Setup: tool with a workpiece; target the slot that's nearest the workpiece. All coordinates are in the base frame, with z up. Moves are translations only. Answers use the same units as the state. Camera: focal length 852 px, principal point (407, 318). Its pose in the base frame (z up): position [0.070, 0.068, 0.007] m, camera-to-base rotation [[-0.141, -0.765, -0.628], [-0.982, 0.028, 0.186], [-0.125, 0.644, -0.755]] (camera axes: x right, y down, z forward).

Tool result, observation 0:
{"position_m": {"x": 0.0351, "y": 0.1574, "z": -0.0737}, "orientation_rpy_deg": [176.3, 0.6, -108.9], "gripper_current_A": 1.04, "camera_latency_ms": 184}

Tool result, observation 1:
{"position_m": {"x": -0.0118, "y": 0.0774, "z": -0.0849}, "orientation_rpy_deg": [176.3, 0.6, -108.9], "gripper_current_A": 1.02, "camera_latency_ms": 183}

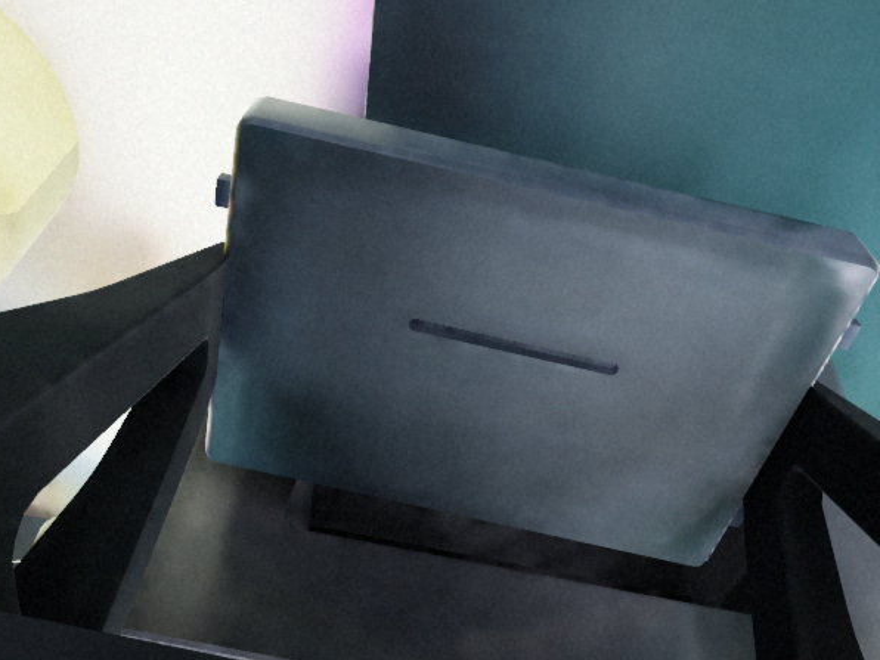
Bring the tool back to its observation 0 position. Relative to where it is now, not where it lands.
{"x": 0.0469, "y": 0.0800, "z": 0.0112}

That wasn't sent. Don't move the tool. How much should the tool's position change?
{"x": 0.0000, "y": 0.0000, "z": 0.0000}

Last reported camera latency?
183 ms
